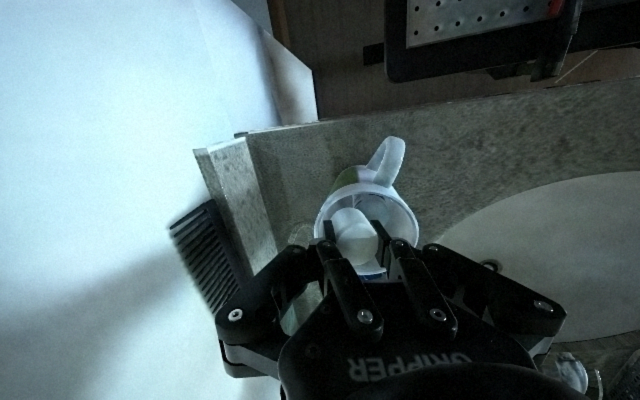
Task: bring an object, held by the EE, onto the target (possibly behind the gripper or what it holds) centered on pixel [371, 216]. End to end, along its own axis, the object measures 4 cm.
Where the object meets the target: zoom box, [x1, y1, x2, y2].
[280, 160, 430, 310]
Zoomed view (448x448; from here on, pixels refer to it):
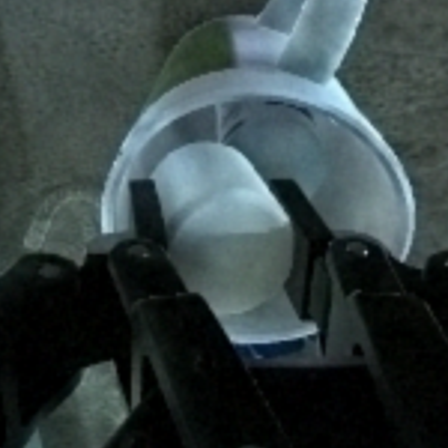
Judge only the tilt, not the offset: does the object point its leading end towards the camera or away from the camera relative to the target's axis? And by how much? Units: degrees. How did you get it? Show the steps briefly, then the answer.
If it were straight, the object would be seen about 32° from end-on
It's seen about 23° from end-on
Its rear end leans 32 - 23 = 9° towards the camera, so its leading end points away from the camera
So: 9° away
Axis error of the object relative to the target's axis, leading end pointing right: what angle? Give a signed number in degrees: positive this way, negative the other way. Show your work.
Leading end at (202, 195)
30 mm back along its center line: (220, 238)
If it were straight, that would be at (201, 257)
The difference has a component of 21.4 px right
At about 3.89 px/mm, that's 21.4 / 3.89 = 5.5 mm
Its rear end leans asin(5.5 / 30) = 11° that way, so its leading end points left
So: -11
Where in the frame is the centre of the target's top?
(271, 168)
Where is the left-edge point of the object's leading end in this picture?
(146, 202)
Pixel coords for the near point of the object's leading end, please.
(195, 141)
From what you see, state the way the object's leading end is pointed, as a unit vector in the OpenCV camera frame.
[-0.02, -0.25, 0.97]
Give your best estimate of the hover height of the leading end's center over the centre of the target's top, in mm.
16.6
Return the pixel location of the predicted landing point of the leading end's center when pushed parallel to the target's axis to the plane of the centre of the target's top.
(203, 168)
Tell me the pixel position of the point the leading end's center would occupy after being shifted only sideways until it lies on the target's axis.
(276, 196)
